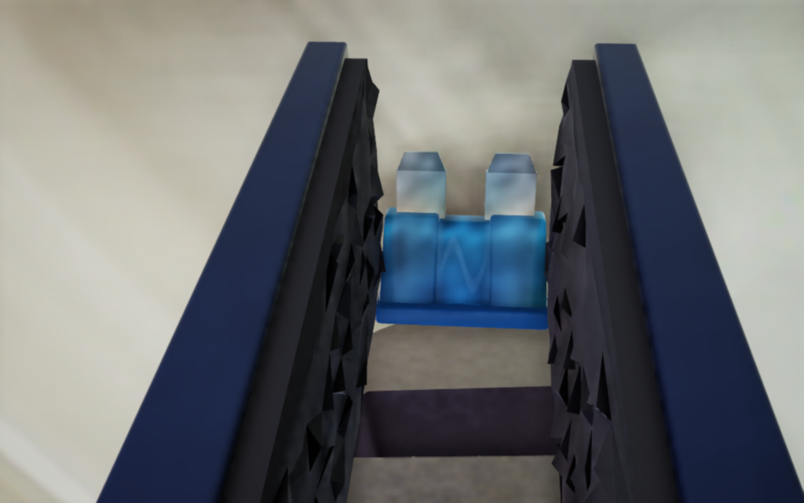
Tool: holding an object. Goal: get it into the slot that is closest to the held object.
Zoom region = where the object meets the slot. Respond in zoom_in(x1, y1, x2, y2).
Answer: zoom_in(190, 73, 620, 503)
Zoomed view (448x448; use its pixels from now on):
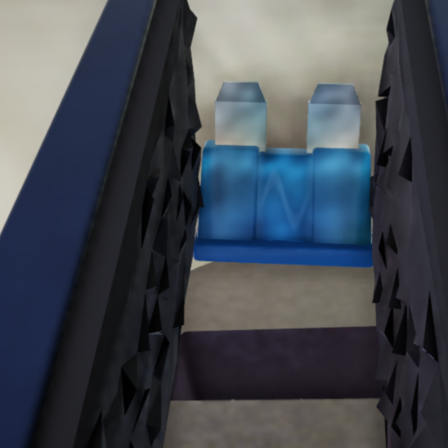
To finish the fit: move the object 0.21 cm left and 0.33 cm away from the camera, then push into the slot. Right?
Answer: No. That move goes the wrong way. Tilt the object's back end 9 degrees left and 8 degrees towards the camera, pivoting on its leading end. Turn it 3 degrees clockwise, as seen from its back end. Move the object 0.21 cm left and 0.33 cm towards the camera. Then push it straight in.
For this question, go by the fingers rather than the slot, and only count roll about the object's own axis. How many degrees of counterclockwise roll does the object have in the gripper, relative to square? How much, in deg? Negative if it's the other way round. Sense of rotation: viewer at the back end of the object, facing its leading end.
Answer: 0
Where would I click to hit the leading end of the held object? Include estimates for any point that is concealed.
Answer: [283, 253]
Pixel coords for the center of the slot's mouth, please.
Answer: [279, 362]
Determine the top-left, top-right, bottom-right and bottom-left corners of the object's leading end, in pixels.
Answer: [198, 238], [370, 245], [374, 269], [192, 262]
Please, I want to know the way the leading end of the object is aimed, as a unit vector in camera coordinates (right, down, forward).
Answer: [0.00, 0.92, 0.39]
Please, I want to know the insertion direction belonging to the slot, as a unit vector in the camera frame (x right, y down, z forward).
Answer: [0.15, 0.85, 0.51]
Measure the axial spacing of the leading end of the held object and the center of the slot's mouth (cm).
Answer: 1.23 cm
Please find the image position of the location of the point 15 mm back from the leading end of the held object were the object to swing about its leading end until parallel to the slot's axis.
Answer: [266, 129]
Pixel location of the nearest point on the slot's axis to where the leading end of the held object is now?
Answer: [265, 274]
